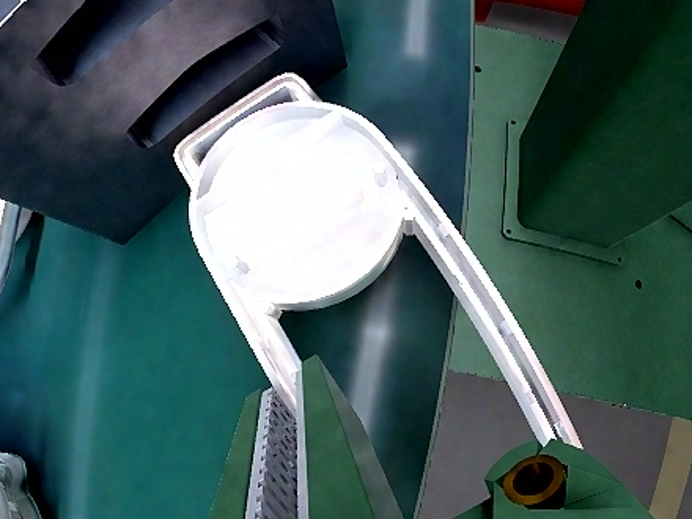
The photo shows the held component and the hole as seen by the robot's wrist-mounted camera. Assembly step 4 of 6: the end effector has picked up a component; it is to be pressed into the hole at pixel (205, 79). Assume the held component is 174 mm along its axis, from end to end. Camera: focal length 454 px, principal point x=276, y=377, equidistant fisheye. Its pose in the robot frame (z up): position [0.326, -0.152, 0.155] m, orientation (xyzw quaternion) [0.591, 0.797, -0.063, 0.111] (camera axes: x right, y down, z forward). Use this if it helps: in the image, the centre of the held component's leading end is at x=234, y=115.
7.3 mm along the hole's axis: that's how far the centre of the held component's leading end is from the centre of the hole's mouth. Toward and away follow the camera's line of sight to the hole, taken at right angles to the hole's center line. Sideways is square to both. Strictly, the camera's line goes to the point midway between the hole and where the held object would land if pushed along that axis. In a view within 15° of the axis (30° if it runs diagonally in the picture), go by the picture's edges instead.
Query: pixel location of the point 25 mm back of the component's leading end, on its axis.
x=270, y=164
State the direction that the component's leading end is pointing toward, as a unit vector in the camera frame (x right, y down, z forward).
[-0.48, -0.86, 0.16]
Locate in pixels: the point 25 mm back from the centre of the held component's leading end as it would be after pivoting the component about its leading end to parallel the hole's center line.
x=278, y=162
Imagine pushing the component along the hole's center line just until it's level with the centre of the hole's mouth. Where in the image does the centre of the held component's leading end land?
x=223, y=103
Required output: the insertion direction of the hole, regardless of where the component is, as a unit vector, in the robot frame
[-0.60, -0.80, 0.00]
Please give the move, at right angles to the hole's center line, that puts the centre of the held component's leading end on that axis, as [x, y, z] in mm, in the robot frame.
[0.0, 0.0, 15.5]
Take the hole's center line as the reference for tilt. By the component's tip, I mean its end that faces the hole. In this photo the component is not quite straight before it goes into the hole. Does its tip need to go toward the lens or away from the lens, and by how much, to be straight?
Toward the lens, 4°
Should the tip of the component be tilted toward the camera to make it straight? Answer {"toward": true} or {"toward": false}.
{"toward": true}
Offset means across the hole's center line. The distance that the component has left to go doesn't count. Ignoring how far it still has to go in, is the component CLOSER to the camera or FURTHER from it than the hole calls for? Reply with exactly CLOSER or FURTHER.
FURTHER
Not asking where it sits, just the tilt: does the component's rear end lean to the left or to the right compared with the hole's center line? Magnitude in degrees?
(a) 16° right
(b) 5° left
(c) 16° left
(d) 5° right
b
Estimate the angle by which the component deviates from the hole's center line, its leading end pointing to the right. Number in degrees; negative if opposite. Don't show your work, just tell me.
5
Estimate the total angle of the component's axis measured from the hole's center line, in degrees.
6
